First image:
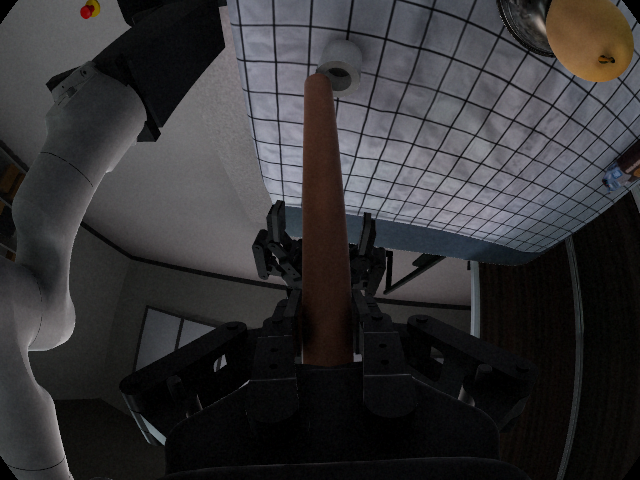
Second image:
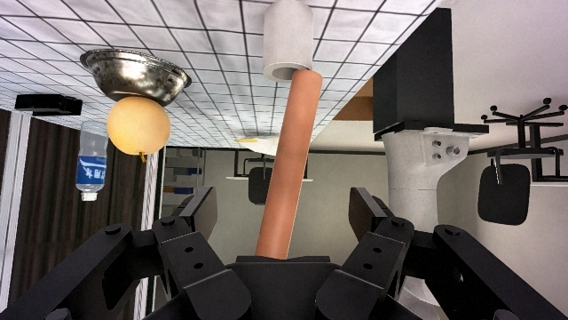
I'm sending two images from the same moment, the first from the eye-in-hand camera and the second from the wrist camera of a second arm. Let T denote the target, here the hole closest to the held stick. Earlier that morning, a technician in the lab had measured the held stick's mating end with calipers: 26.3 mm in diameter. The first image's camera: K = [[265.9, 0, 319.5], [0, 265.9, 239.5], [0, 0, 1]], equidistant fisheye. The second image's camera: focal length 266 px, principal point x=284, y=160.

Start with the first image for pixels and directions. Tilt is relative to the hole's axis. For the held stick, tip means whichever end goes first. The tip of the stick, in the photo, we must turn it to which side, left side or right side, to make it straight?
right

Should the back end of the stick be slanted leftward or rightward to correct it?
It should be slanted leftward.

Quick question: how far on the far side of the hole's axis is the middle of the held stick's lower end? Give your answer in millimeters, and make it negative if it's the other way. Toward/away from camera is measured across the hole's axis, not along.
8.2

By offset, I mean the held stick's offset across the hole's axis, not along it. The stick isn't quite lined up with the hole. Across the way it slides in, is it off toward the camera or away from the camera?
away

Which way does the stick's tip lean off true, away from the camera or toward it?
Away

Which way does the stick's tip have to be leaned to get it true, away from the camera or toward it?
Toward
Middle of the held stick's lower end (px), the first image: x=317, y=83
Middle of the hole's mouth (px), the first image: x=337, y=79
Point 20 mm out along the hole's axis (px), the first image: x=334, y=90
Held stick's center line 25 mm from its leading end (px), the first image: x=318, y=97
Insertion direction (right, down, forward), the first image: [0.15, -0.90, 0.40]
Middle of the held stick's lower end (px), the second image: x=308, y=75
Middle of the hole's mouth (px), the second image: x=287, y=73
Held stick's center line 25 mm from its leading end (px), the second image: x=302, y=103
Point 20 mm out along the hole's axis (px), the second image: x=286, y=96
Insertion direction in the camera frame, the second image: [0.03, -1.00, 0.09]
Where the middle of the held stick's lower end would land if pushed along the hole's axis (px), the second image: x=308, y=72
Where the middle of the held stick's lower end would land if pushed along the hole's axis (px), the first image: x=318, y=82

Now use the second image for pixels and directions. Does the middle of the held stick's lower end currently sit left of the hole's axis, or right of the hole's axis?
Right

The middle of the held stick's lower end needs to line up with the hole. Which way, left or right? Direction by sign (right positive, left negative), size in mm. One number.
-18.1
